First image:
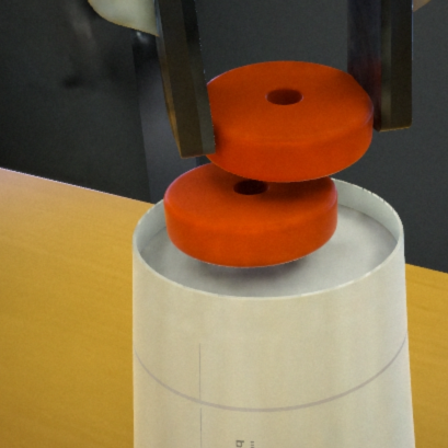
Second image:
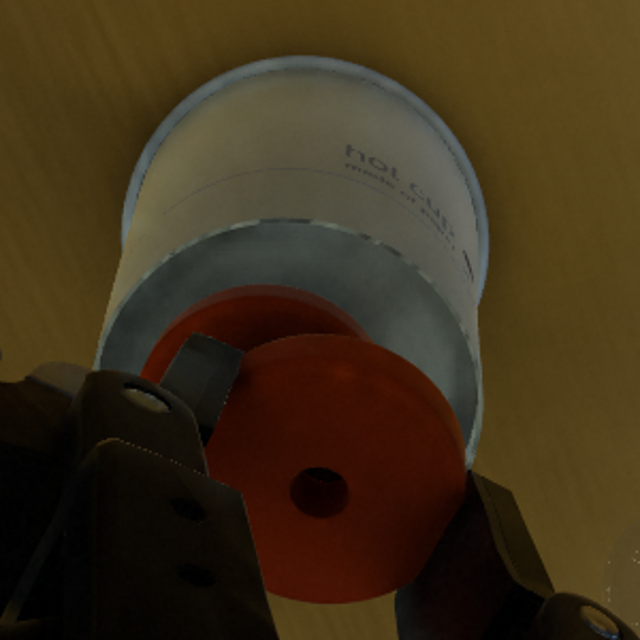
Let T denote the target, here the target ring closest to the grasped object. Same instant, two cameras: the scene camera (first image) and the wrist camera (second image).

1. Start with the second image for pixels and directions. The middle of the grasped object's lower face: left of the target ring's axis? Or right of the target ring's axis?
right

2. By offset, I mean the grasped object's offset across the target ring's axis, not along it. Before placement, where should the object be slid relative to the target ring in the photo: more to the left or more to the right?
It should be slid more to the left.

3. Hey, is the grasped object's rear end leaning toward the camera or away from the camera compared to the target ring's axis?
away

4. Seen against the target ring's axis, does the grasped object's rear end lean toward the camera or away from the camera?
away

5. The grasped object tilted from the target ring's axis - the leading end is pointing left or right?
right

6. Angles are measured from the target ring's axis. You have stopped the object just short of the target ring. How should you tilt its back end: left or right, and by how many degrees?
Right, 5°
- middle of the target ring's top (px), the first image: x=251, y=186
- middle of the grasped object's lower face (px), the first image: x=285, y=137
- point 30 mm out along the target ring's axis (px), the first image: x=244, y=45
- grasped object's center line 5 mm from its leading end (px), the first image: x=284, y=116
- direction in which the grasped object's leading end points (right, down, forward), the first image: [0.00, 0.79, 0.62]
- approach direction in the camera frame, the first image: [0.01, 0.88, 0.47]
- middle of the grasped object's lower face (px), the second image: x=328, y=453
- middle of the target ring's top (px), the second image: x=263, y=425
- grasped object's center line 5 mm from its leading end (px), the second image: x=323, y=473
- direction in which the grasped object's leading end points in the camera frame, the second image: [0.07, -0.44, 0.90]
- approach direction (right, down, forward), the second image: [-0.04, -0.31, 0.95]
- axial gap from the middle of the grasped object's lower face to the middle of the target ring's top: 9 mm
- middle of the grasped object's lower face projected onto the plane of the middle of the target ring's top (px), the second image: x=328, y=428
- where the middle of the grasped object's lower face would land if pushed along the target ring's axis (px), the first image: x=286, y=175
